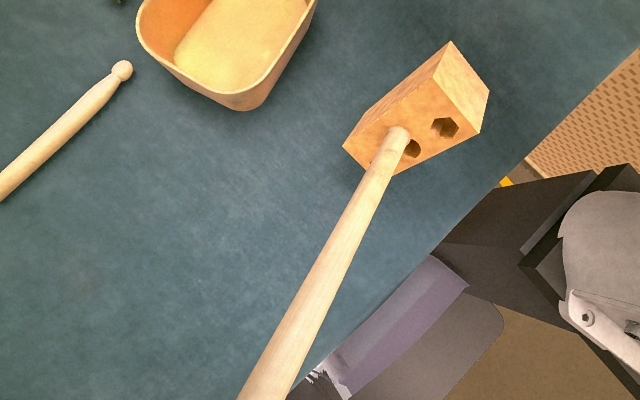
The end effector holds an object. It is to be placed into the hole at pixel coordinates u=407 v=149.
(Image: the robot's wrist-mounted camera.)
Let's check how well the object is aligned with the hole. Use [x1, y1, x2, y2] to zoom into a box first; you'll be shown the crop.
[340, 90, 450, 200]
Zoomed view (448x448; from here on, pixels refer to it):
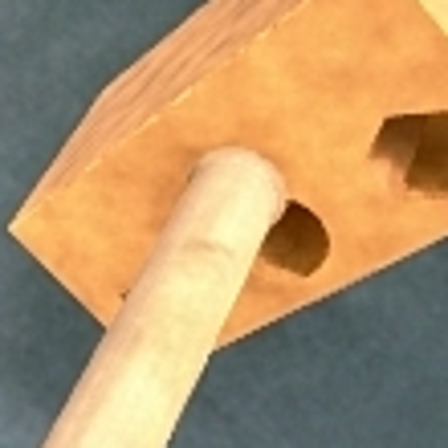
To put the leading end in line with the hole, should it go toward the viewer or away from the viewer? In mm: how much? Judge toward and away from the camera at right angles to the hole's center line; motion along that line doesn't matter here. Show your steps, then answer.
Leading end at (235, 191), hole at (276, 240)
Gap along the axis ≈ 1.8 mm
Pushed straight in, it lands at (238, 185)
Its miss has a component of 35.6 px toward the viewer
Scale that way ≈ 4.82 px/mm
Offset = 35.6 / 4.82 = 7.4 mm
Answer: Away, 7.4 mm
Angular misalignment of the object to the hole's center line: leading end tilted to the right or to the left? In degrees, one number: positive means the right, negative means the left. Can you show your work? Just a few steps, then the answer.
Leading end at (235, 191)
50 mm back along its center line: (131, 390)
If it were straight, that would be at (132, 390)
The difference has a component of 0.7 px to the left
At about 7.04 px/mm, that's 0.7 / 7.04 = 0.1 mm
Its back end leans asin(0.1 / 50) = 0° that way
Answer: 0
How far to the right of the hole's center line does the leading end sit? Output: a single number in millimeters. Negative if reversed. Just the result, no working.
-9.8
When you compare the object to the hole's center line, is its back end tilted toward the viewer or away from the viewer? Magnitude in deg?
0°
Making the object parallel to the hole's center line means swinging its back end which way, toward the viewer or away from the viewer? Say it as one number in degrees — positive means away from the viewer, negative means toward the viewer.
0
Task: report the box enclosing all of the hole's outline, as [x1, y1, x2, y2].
[225, 197, 329, 281]
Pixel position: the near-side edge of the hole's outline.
(296, 202)
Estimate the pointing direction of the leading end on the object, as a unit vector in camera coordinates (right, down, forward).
[0.46, -0.70, 0.55]
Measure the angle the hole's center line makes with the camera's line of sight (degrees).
39°
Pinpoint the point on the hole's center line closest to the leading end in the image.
(273, 246)
